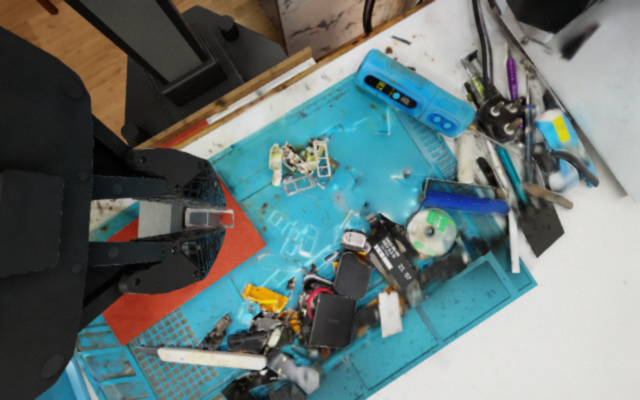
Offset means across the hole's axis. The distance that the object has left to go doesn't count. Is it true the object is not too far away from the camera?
Yes
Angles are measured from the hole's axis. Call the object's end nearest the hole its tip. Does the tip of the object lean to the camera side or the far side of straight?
It leans to the camera side, by 4°.
